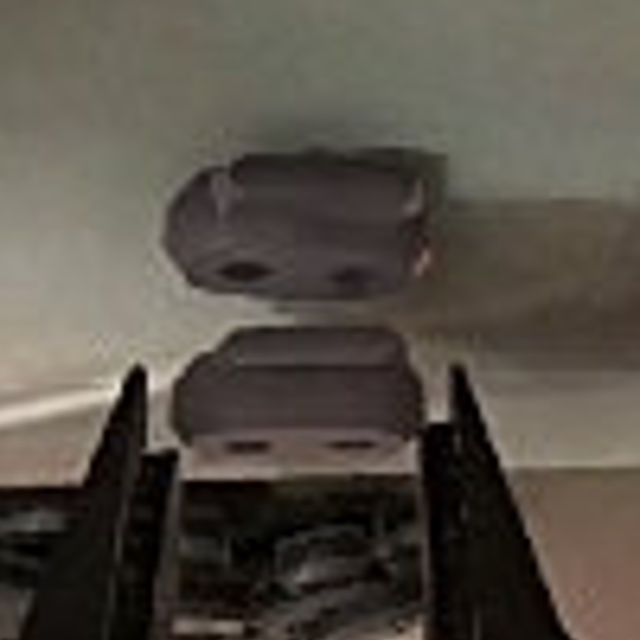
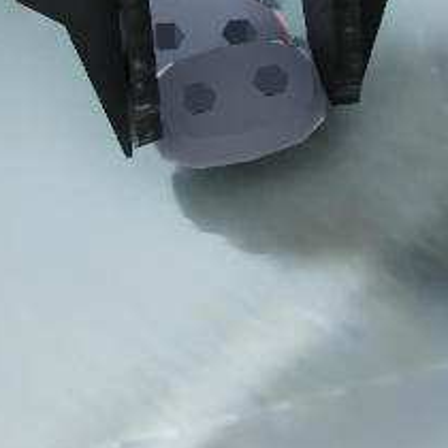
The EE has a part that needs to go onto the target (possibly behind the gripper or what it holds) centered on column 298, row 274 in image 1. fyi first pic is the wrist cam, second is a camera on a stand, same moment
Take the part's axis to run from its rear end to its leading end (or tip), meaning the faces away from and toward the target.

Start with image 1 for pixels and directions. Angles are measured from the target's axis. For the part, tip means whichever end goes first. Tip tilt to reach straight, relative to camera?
2° away from the camera.

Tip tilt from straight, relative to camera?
2° toward the camera.

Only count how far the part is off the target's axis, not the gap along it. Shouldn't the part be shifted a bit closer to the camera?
Yes
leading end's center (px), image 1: (297, 364)
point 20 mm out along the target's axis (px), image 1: (304, 524)
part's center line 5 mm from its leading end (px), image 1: (297, 420)
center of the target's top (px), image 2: (203, 34)
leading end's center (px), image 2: (233, 118)
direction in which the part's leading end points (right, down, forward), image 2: [-0.15, 0.37, 0.92]
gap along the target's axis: 3 mm
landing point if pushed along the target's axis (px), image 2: (233, 130)
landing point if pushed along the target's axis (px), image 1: (297, 333)
